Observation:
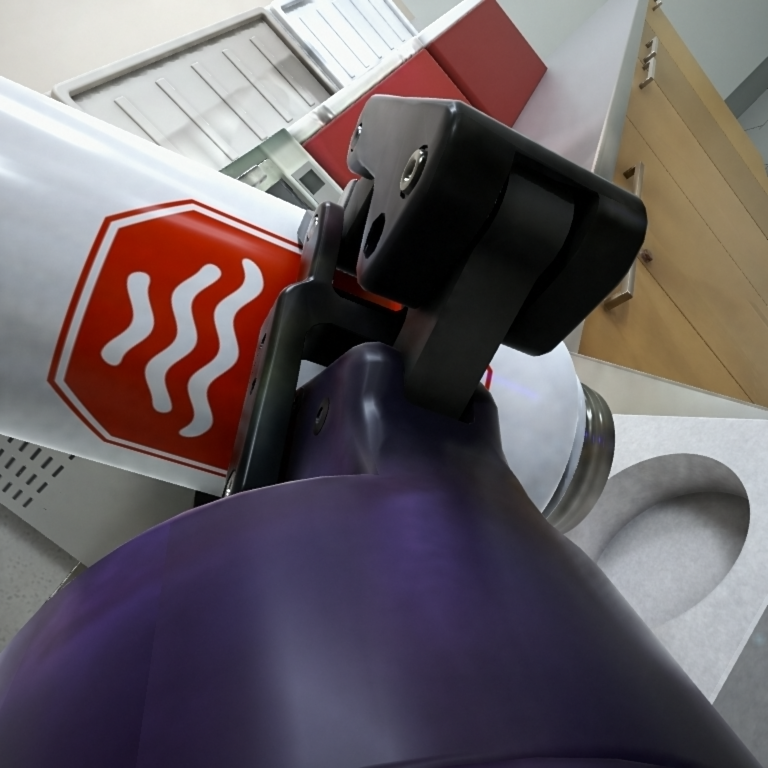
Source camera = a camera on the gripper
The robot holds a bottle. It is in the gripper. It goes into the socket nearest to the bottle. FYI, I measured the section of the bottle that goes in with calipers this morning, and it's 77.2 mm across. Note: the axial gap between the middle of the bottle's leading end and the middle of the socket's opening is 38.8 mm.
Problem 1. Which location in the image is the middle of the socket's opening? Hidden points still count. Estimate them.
[640, 535]

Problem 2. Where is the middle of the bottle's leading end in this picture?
[560, 461]

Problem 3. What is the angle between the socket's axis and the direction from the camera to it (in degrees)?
50

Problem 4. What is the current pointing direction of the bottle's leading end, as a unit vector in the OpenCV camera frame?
[0.90, 0.33, 0.29]

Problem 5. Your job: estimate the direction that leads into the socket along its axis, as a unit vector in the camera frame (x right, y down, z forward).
[0.69, 0.68, 0.26]

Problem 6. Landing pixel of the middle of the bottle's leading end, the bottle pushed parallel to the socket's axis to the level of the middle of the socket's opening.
[622, 526]

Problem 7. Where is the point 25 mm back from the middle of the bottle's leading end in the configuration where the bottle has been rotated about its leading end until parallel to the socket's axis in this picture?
[516, 415]

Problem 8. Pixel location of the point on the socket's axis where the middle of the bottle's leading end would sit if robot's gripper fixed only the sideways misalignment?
[575, 466]

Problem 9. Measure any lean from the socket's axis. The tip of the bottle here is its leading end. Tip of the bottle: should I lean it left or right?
Left.

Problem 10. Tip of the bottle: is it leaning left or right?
Right.

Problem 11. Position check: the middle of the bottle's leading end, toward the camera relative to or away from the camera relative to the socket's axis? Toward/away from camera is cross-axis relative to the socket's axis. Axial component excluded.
away

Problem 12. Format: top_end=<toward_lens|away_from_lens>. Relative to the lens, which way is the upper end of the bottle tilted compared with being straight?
top_end=toward_lens

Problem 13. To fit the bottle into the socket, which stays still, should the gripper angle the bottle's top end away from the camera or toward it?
Angle the top end 6 degrees away from the camera.
